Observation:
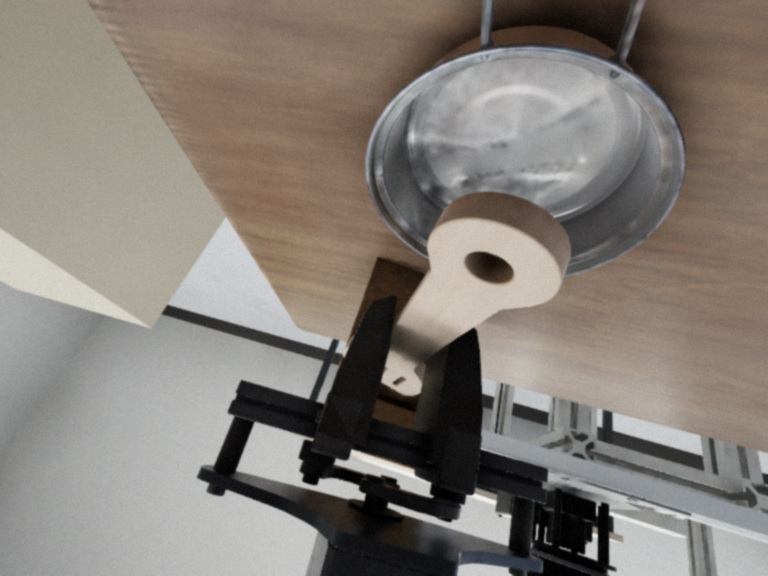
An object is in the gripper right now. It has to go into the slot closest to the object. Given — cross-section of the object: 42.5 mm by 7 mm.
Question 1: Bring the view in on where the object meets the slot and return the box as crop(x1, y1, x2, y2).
crop(240, 200, 530, 490)
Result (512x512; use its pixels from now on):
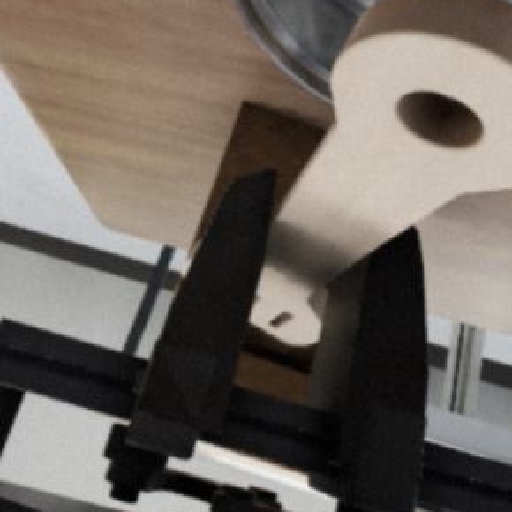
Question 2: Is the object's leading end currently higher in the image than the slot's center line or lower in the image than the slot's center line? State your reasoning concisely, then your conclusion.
Leading end at [242, 305], slot at [261, 344]
Gap along the axis ≈ 5.0 mm
Pushed straight in, it lands at [239, 308]
Its miss has a component of 34.9 px up in the image
Scale that way ≈ 3.25 px/mm
Offset = 34.9 / 3.25 = 10.7 mm
Answer: Higher
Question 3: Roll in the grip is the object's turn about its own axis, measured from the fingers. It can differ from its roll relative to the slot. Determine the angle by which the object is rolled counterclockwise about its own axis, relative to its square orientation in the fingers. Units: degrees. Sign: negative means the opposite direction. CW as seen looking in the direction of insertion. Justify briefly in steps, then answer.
Across its leading end, its midline runs from [191, 276] to [293, 334]
Square in the fingers, that would run from [186, 288] to [297, 321]
So it's rolled about 13° clockwise
Answer: -13
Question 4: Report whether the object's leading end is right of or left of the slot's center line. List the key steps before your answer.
Leading end at [242, 305], slot at [261, 344]
Gap along the axis ≈ 5.0 mm
Pushed straight in, it lands at [239, 308]
Its miss has a component of 22.2 px left
Scale that way ≈ 3.13 px/mm
Offset = 22.2 / 3.13 = 7.1 mm
Answer: Left
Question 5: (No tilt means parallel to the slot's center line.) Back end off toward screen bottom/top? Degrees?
Toward screen bottom, 4°
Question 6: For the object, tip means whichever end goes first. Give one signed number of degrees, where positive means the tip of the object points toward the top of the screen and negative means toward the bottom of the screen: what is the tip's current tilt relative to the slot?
4
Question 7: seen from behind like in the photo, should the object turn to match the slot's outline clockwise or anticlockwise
anticlockwise
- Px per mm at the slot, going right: 3.1
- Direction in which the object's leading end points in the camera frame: [-0.17, 0.37, 0.91]
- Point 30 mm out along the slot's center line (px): [285, 326]
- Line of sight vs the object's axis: 13 degrees
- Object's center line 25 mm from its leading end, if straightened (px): [259, 285]
